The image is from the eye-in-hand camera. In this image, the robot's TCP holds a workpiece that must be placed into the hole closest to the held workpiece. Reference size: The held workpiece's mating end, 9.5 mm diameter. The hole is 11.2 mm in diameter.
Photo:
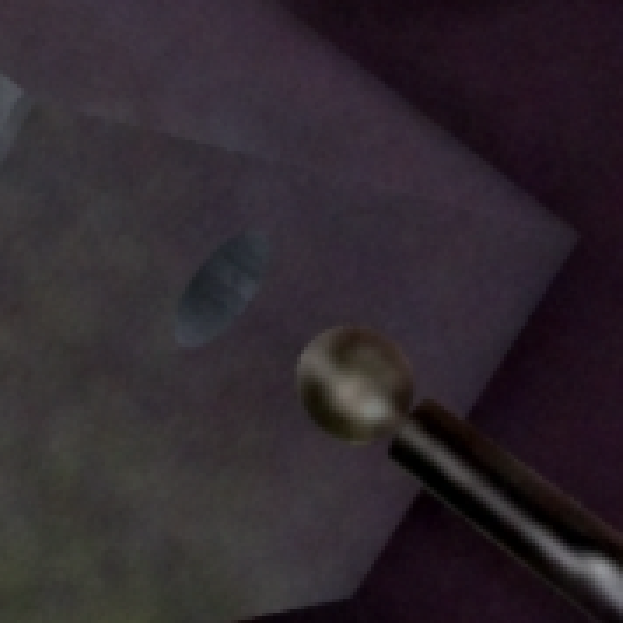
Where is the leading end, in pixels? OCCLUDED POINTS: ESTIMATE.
(307, 348)
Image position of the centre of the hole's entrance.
(222, 289)
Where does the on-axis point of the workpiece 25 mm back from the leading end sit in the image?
(559, 532)
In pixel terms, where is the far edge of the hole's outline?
(246, 307)
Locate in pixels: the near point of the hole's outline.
(197, 270)
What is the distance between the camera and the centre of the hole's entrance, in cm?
18.1 cm
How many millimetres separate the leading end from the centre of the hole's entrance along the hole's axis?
7 mm
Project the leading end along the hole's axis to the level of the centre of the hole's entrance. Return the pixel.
(237, 295)
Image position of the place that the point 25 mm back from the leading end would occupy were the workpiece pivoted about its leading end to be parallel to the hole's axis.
(548, 533)
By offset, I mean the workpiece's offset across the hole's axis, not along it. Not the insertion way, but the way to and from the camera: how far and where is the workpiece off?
3 mm too far from the camera
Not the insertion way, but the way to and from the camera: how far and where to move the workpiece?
3 mm closer to the camera
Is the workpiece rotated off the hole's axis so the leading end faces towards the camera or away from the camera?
towards
